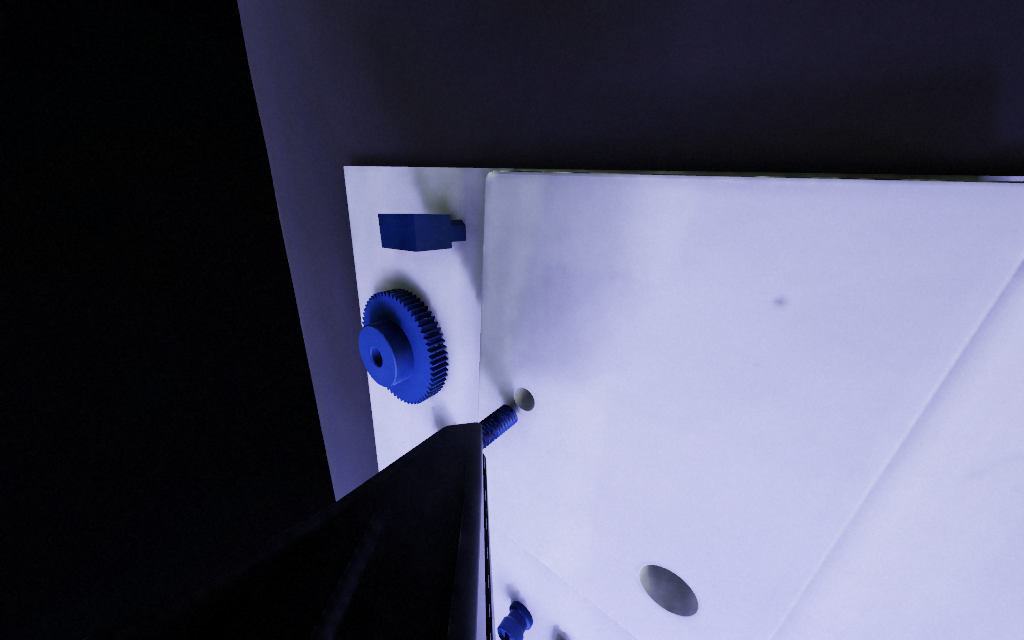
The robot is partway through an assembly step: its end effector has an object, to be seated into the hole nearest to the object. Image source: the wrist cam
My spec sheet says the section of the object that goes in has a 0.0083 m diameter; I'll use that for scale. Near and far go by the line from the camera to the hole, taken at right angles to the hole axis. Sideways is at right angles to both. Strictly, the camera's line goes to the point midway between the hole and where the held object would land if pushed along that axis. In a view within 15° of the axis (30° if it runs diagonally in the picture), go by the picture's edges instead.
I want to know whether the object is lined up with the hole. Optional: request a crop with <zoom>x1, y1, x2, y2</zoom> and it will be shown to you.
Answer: <zoom>460, 350, 560, 450</zoom>
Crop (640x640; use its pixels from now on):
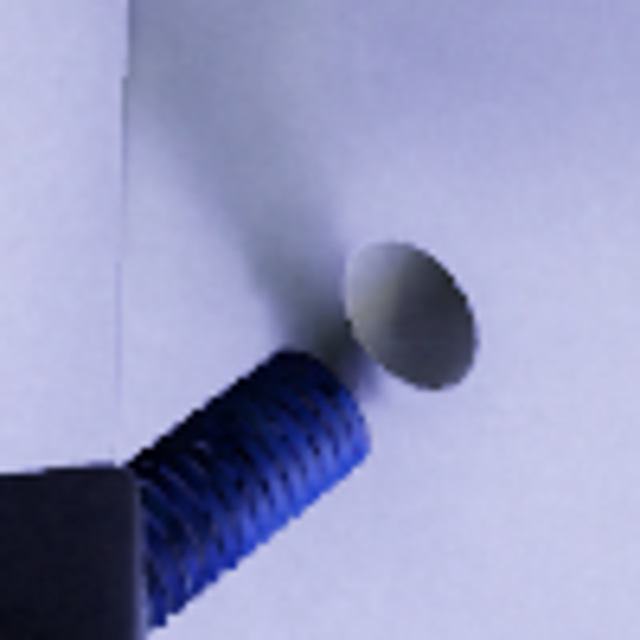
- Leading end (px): x=319, y=406
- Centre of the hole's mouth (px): x=408, y=315
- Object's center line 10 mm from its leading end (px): x=192, y=507
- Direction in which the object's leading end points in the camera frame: [0.69, -0.37, 0.62]
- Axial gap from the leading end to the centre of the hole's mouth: 3 mm
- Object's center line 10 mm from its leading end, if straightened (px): x=209, y=495
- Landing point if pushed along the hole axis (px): x=346, y=384

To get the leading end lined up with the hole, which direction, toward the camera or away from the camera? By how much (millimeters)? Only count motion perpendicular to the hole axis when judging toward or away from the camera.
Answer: 8 mm toward

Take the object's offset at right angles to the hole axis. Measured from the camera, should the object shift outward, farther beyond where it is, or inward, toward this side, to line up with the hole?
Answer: Inward

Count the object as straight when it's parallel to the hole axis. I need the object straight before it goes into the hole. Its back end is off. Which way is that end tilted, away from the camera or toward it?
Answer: Away from the camera.
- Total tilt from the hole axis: 12 degrees
